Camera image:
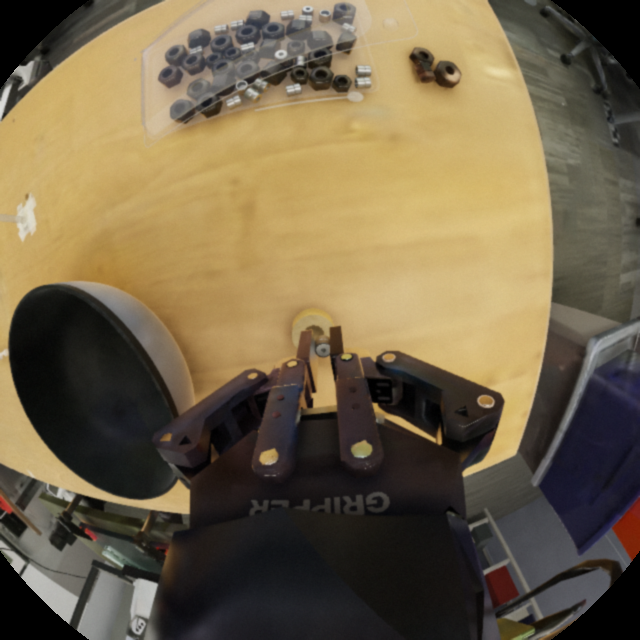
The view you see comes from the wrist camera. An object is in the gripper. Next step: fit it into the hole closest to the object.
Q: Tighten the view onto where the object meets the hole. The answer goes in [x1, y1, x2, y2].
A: [270, 290, 370, 390]
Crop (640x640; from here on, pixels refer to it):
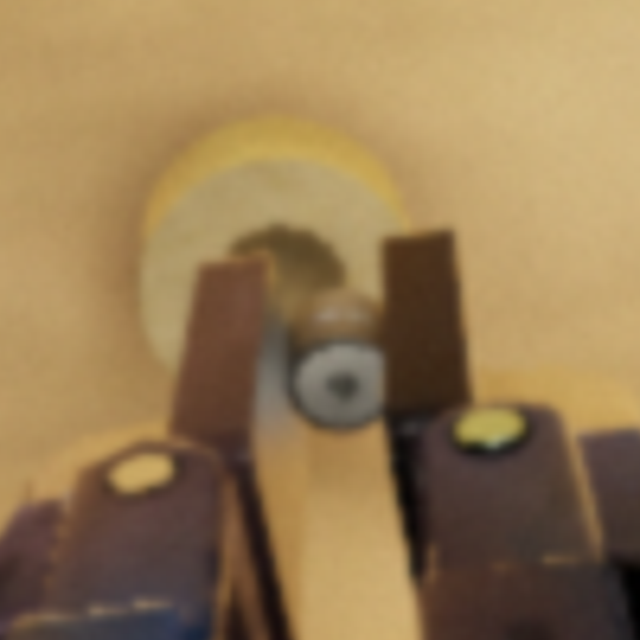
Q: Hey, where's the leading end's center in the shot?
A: (341, 335)
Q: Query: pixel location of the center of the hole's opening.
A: (279, 292)
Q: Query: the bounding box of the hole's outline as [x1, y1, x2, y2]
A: [210, 226, 348, 355]
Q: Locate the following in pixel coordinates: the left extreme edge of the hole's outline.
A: (210, 300)
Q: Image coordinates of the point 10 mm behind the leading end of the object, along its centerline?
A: (342, 385)
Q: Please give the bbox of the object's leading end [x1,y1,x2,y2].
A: [286, 286, 395, 382]
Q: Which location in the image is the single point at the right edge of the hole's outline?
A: (348, 283)
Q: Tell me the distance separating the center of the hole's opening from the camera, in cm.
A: 19.2 cm
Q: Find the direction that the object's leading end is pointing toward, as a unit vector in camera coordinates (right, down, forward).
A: [0.00, -0.38, 0.92]
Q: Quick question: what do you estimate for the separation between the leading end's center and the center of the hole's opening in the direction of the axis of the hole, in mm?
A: 23 mm
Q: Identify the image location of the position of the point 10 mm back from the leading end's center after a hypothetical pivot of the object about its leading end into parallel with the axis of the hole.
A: (347, 378)
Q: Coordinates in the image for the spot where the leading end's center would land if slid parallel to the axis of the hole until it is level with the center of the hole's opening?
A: (327, 252)
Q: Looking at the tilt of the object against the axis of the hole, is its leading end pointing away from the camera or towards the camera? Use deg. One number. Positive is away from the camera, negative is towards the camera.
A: -3.6
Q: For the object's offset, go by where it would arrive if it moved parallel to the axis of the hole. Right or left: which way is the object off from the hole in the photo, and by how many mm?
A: Right, 6 mm
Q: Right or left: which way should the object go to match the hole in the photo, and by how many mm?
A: Left, 6 mm
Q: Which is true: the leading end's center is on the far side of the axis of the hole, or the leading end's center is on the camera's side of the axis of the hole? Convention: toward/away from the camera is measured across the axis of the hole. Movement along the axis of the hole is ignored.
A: camera's side
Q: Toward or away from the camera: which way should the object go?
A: Away from the camera
